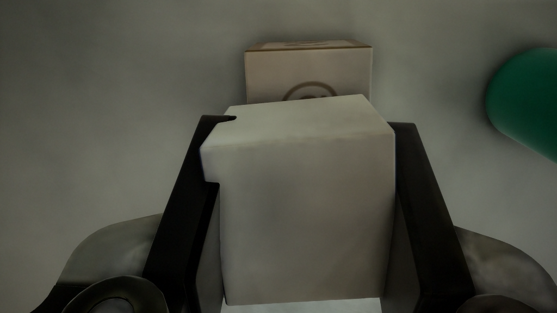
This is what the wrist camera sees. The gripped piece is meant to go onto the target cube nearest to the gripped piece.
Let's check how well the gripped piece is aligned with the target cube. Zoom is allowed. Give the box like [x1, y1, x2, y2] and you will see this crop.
[180, 0, 480, 300]
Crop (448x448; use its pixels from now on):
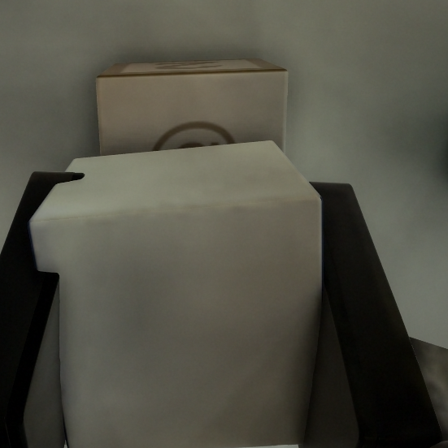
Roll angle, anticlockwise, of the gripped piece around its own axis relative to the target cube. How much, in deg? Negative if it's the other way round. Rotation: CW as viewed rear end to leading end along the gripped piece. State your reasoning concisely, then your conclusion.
Across its leading end, its midline runs from [85, 251] to [277, 235]
Matched to the target cube, that would run from [84, 245] to [277, 241]
So it's rolled about 4° anticlockwise
Final answer: +4
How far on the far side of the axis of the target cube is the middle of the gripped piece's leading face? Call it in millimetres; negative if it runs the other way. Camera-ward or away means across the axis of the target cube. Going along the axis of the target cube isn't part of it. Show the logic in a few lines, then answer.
Leading end at [180, 243], target cube at [192, 167]
Gap along the axis ≈ 8.3 mm
Pushed straight on, it lands at [179, 226]
Its miss has a component of 57.8 px further from the camera
Scale that way ≈ 5.77 px/mm
Offset = 57.8 / 5.77 = 10.0 mm
Final answer: +10.0
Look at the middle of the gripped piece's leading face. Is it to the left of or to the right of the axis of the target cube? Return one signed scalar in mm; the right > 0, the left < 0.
-2.9
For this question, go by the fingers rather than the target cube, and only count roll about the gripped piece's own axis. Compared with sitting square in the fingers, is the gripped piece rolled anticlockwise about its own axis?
yes
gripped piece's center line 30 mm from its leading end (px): [184, 339]
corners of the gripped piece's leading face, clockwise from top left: [71, 157], [274, 138], [280, 321], [97, 334]
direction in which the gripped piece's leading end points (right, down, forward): [0.04, -0.33, 0.94]
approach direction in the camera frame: [0.04, -0.34, 0.94]
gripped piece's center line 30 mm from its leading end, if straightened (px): [183, 340]
